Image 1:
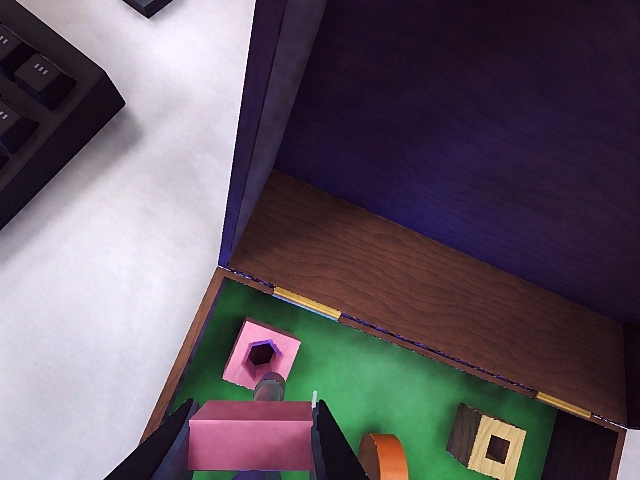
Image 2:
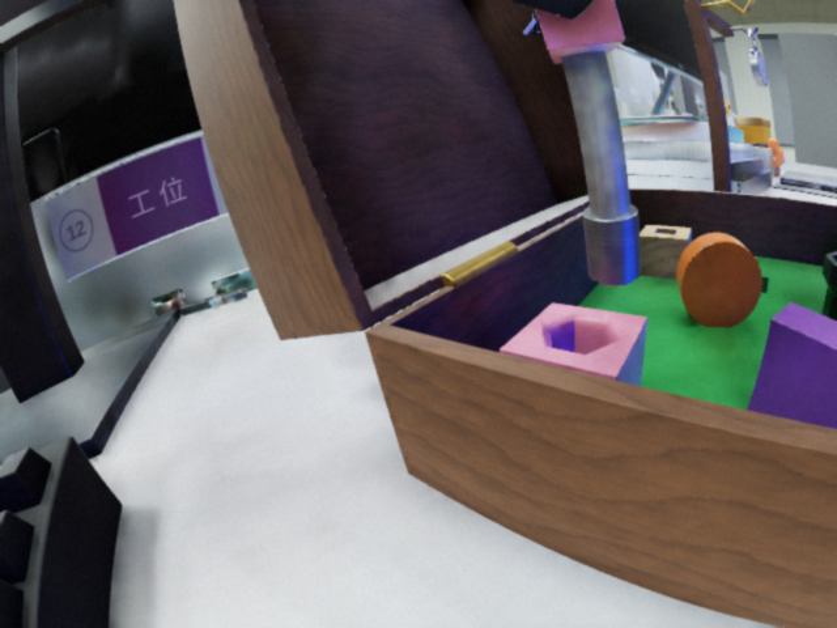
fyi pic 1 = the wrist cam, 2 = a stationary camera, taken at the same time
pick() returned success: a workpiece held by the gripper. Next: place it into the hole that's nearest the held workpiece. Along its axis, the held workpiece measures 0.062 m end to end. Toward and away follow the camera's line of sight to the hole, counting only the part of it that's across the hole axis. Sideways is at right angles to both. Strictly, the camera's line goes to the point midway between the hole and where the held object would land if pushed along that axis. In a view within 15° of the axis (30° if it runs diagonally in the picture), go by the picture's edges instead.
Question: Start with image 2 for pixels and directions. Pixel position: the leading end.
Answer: (614, 273)
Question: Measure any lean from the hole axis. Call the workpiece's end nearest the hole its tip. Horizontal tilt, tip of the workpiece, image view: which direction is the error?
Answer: Right
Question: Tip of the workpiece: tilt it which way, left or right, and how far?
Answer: 1.8° to the left
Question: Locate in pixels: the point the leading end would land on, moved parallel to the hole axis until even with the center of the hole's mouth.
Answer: (613, 325)
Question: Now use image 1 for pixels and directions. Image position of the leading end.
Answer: (271, 386)
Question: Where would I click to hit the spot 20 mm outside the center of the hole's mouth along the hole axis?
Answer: (265, 370)
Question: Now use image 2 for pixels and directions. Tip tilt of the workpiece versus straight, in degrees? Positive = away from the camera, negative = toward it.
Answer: +9.0°
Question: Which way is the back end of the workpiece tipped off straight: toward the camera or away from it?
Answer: The back end is tipped toward the camera.
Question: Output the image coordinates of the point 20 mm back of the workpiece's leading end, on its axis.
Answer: (606, 180)
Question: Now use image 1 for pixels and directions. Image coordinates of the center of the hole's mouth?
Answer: (262, 360)
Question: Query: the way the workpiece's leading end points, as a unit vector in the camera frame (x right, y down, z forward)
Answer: [-0.04, 0.16, 0.99]
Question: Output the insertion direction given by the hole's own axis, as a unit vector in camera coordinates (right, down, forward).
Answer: [-0.20, 0.11, 0.97]
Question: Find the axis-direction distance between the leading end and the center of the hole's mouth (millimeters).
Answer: 12.1 mm
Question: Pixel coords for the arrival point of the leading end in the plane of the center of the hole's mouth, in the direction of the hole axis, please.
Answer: (269, 379)
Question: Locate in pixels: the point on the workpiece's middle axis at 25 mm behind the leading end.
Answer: (265, 403)
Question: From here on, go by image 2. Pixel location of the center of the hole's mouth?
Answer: (579, 332)
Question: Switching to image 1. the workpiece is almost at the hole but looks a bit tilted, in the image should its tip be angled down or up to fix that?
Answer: its tip should be angled up.
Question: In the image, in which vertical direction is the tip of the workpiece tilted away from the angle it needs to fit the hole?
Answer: Down
